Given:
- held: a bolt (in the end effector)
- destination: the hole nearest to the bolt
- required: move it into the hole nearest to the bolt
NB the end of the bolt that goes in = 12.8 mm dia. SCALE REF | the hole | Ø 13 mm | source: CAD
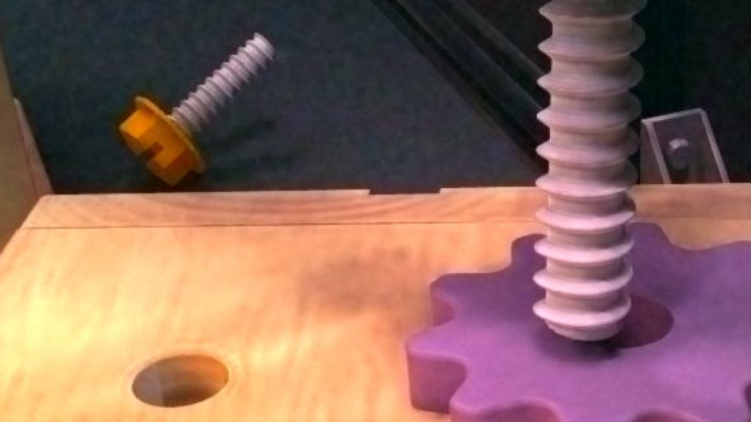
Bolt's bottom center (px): [577, 323]
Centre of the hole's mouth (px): [619, 320]
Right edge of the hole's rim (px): [673, 319]
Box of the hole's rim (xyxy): [566, 293, 673, 347]
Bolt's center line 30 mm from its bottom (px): [586, 81]
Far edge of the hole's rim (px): [619, 293]
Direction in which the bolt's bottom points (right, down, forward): [0.02, 0.88, 0.48]
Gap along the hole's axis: 3 mm
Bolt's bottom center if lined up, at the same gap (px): [619, 299]
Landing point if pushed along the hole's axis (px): [577, 344]

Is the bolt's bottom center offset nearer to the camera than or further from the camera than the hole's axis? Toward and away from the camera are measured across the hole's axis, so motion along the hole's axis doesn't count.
Nearer

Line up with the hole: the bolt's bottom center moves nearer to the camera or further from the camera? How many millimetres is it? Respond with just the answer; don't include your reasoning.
Further, 6 mm

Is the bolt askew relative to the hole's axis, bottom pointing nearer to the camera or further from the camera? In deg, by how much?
Nearer, 6 degrees

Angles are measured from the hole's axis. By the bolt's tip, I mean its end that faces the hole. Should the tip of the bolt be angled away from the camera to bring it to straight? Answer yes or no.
yes

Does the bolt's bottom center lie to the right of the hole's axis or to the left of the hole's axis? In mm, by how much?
Left, 5 mm

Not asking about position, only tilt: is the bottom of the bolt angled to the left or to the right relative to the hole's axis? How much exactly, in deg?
Left, 3 degrees

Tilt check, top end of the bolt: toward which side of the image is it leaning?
Right
